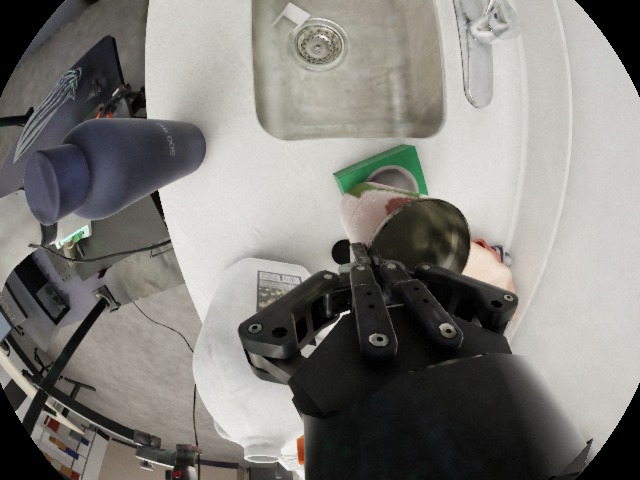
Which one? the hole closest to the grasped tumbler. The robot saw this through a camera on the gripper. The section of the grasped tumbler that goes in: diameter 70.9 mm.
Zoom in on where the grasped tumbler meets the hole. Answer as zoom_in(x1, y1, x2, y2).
zoom_in(220, 90, 430, 300)
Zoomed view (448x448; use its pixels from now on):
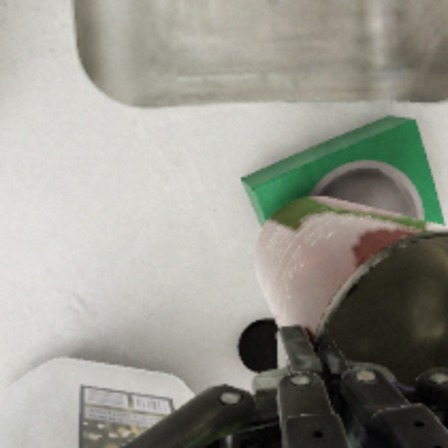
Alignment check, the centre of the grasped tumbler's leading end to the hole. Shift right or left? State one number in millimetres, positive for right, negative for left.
32
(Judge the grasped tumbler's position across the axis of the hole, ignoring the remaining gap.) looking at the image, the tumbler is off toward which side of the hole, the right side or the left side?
the left side
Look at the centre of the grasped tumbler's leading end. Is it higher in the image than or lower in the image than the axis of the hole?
lower
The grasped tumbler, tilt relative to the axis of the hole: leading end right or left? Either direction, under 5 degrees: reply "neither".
neither
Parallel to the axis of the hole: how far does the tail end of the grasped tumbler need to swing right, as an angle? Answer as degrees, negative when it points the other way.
1
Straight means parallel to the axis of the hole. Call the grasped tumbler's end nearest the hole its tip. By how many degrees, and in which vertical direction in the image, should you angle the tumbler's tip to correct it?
3° up
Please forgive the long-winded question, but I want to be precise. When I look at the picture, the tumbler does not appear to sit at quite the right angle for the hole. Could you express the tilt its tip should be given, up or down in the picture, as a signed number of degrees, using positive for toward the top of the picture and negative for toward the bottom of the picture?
+3°
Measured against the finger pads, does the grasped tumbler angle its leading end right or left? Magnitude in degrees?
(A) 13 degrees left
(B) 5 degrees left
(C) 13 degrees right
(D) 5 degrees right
B
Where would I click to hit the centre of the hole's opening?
(364, 229)
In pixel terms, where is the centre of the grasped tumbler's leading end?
(313, 255)
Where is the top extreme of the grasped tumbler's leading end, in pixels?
(315, 195)
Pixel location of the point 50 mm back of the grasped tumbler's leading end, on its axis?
(342, 280)
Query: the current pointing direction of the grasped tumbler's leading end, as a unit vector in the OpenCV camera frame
[-0.11, -0.36, 0.93]
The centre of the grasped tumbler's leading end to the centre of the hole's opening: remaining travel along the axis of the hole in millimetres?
Unclear from this far: probably 0 to 9 mm. A closer look would help.
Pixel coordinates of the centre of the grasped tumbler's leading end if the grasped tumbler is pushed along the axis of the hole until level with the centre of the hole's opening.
(311, 253)
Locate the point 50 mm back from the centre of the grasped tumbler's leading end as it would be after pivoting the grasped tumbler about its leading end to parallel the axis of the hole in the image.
(344, 286)
